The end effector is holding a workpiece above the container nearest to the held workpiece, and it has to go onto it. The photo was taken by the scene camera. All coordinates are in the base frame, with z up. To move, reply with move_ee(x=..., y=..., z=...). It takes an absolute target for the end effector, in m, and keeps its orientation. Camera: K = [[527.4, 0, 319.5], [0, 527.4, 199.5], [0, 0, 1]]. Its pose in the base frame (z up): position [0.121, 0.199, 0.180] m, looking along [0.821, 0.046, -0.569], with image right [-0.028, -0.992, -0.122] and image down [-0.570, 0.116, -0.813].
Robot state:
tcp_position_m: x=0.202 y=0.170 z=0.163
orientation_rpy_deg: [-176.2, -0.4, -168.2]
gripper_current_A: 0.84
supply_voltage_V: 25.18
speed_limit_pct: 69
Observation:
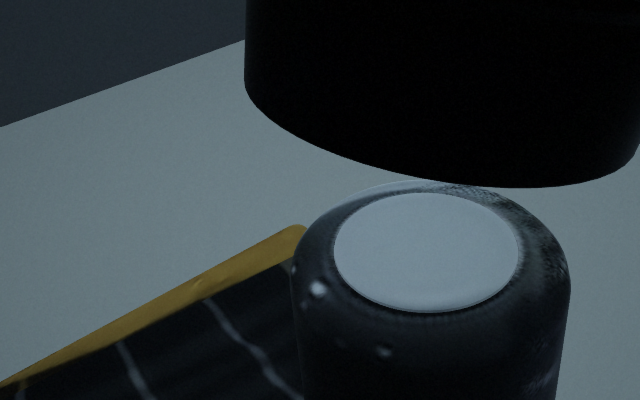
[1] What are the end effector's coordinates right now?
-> x=0.202 y=0.170 z=0.163
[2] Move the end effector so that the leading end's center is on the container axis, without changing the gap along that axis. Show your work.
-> Now at x=0.202 y=0.170 z=0.163
Move by x=0.036 y=-0.004 z=0.000
x: 0.202 + 0.036 = 0.238
y: 0.170 - 0.004 = 0.166
z: 0.163 + 0.000 = 0.163
So: move_ee(x=0.238, y=0.166, z=0.163)
